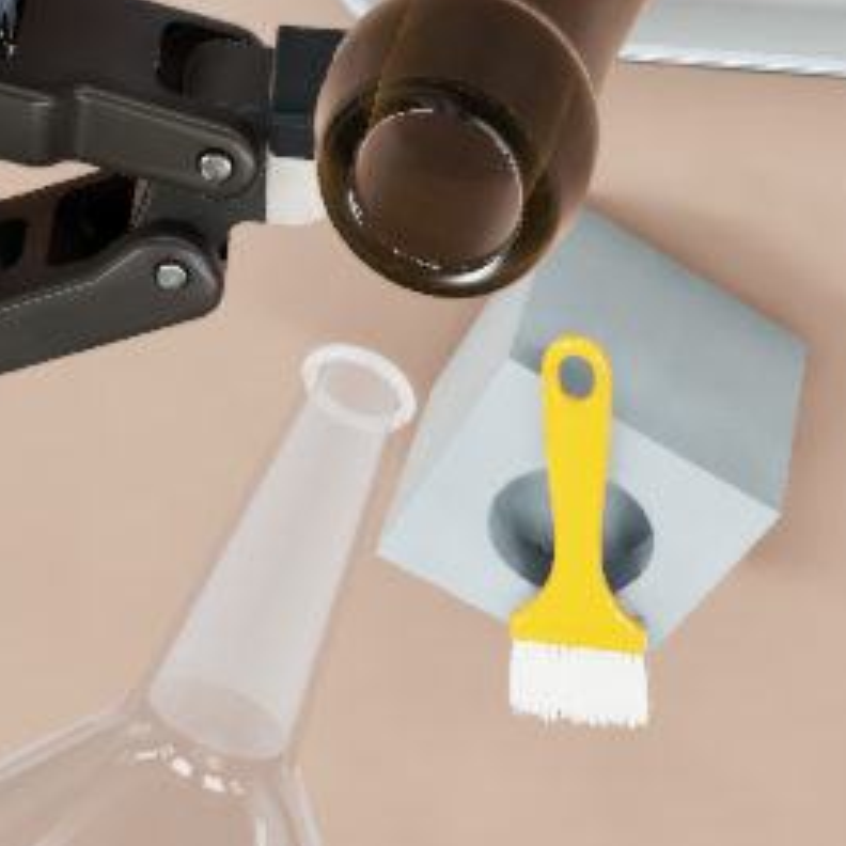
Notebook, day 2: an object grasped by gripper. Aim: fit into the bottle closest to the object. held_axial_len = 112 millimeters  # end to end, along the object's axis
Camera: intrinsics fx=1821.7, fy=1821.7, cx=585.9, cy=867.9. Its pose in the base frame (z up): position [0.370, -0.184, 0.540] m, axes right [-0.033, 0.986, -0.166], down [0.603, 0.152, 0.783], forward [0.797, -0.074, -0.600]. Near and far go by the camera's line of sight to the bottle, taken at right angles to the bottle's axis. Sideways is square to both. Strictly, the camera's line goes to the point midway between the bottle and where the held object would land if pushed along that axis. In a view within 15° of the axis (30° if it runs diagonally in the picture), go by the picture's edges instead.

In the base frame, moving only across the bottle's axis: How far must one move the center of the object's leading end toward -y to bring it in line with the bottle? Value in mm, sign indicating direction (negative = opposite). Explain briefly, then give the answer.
Move to the right ≈ 0.2 mm, along [0.35, 0.94, 0.00]
Move away from the viewer ≈ -3.0 mm, along [0.94, -0.35, 0.00]
y: 0.2 × 0.94 + -3.0 × -0.35 = 1.2 mm
Answer: -1.2
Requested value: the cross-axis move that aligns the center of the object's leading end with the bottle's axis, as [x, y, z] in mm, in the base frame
[-2.7, 1.2, 0.0]
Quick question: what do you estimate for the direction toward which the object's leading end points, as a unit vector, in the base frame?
[-0.19, 0.11, -0.98]
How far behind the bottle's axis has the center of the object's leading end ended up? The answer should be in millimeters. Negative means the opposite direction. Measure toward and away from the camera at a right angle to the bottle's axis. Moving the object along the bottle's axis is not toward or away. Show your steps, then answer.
Leading end at (361, 383), bottle at (436, 195)
Gap along the axis ≈ 31.3 mm
Pushed straight in, it lands at (426, 214)
Its miss has a component of 21.9 px away from the viewer
Scale that way ≈ 7.38 px/mm
Offset = 21.9 / 7.38 = 3.0 mm
Answer: +3.0
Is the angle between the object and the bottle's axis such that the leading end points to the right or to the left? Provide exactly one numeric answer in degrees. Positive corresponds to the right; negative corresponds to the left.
+2
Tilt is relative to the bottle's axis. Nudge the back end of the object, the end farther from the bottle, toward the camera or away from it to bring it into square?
Toward the camera
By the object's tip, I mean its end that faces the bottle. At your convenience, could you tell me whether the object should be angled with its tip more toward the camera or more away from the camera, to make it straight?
Away
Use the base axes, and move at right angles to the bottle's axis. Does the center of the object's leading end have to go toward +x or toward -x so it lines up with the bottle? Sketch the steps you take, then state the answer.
Move to the right ≈ 0.2 mm, along [0.35, 0.94, 0.00]
Move away from the viewer ≈ -3.0 mm, along [0.94, -0.35, 0.00]
x: 0.2 × 0.35 + -3.0 × 0.94 = -2.8 mm
Answer: -x
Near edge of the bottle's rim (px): (464, 122)
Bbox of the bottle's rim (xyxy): [350, 113, 522, 271]
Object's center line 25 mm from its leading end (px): (280, 571)
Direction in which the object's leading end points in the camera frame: [0.27, -0.86, 0.42]
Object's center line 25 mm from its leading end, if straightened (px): (299, 543)
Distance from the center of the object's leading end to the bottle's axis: 3.0 mm
